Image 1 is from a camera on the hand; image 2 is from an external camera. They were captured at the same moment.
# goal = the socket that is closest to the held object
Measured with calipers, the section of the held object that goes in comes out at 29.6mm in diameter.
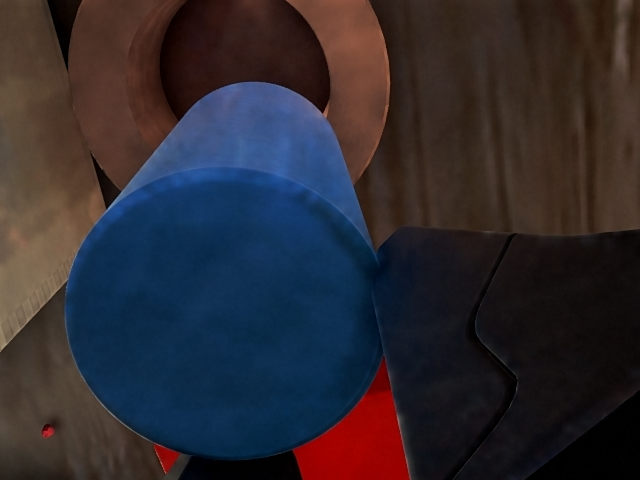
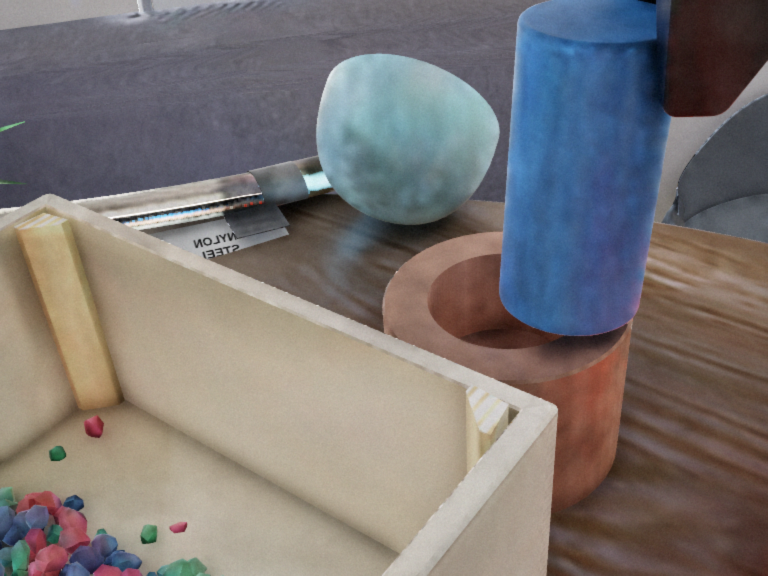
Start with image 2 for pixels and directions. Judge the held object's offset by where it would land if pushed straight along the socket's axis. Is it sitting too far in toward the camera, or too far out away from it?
Too far in toward the camera
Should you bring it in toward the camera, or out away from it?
Out away from it
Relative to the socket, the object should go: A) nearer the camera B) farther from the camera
B
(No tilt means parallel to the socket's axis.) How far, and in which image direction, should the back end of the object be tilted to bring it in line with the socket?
2° to the left
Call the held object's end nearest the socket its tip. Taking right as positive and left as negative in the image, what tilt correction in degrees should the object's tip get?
2°
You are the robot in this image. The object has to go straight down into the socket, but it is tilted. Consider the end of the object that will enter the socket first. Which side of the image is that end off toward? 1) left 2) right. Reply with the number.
1
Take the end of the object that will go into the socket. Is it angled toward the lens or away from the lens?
Toward the lens
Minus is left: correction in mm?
-13.3 mm
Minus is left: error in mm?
13.3 mm
